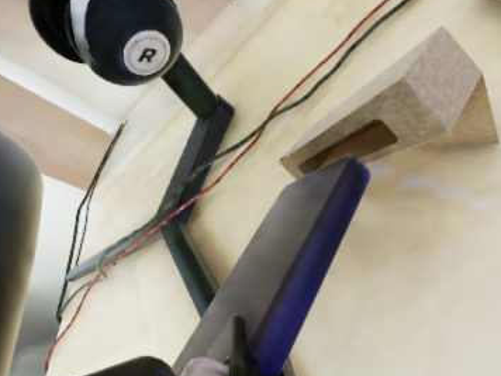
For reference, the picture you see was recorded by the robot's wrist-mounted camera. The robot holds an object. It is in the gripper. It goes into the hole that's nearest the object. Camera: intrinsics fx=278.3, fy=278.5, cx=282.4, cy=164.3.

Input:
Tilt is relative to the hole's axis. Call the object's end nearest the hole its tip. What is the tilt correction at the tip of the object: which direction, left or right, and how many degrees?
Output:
Right, 8°
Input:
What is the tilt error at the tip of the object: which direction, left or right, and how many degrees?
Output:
Left, 8°
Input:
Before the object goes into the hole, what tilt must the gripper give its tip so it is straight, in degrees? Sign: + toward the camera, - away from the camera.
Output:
-3°
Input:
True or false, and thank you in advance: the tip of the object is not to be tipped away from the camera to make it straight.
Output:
False
